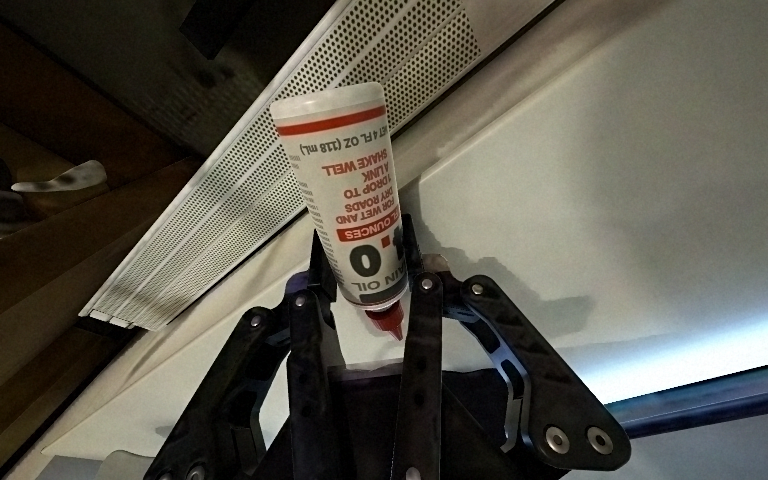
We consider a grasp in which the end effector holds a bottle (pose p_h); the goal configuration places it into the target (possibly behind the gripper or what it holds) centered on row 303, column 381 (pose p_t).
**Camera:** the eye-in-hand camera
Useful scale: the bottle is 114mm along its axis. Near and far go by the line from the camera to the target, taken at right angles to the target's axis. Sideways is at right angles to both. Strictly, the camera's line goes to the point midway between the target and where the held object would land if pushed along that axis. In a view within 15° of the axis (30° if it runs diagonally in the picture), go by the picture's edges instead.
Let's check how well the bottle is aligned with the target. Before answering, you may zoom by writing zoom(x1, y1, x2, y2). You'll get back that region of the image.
zoom(300, 180, 450, 330)
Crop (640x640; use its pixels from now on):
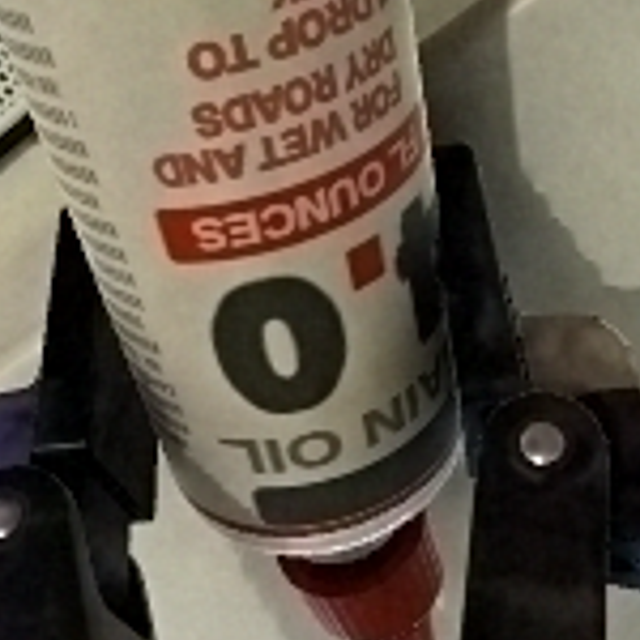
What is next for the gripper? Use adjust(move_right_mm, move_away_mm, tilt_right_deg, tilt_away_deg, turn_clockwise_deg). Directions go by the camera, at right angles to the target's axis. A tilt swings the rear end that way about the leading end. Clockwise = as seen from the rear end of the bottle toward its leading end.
adjust(0.2, -0.2, -9, 1, 0)
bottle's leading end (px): (340, 512)
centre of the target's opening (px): (348, 526)
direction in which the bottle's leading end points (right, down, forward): [0.16, 0.81, 0.56]
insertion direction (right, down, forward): [0.31, 0.76, 0.57]
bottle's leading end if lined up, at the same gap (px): (341, 512)
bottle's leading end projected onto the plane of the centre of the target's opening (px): (347, 525)
